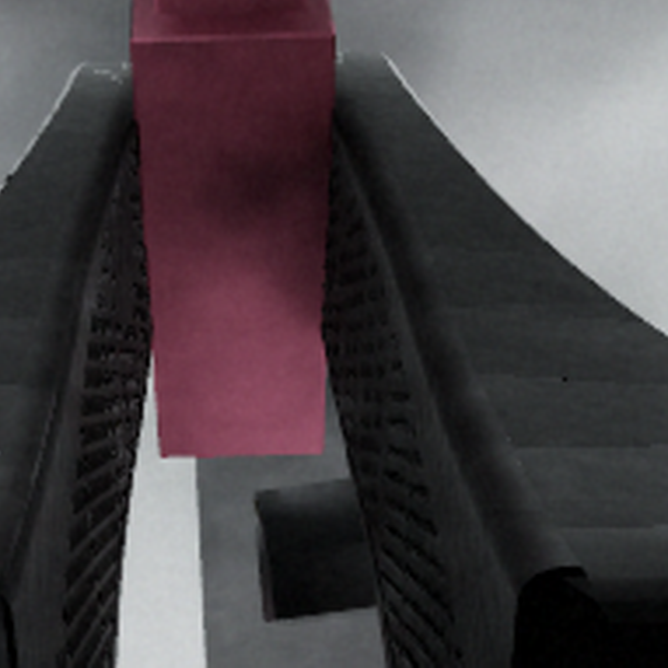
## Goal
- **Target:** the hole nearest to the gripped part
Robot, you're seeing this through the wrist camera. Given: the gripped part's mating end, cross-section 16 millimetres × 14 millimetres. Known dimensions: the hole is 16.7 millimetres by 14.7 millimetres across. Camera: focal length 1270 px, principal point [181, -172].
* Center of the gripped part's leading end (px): [238, 394]
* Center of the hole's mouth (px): [331, 543]
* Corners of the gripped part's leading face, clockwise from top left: [160, 338], [310, 334], [323, 455], [159, 459]
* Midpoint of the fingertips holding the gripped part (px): [232, 138]
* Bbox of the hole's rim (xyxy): [251, 471, 418, 622]
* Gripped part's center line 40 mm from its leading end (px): [231, 94]
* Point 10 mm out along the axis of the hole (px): [319, 491]
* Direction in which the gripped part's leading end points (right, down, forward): [0.04, 0.87, 0.50]
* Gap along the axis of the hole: 27.5 mm
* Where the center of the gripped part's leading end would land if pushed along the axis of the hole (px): [277, 546]
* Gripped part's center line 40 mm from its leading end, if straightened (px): [163, 104]
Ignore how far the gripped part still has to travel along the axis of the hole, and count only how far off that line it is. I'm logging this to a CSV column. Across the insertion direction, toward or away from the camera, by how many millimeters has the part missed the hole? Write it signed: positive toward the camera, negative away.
-1.2
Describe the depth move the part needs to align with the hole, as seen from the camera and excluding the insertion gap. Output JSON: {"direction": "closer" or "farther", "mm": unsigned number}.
{"direction": "closer", "mm": 1.2}
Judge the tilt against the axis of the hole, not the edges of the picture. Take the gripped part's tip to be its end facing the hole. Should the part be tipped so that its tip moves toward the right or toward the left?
Its tip should move toward the right.
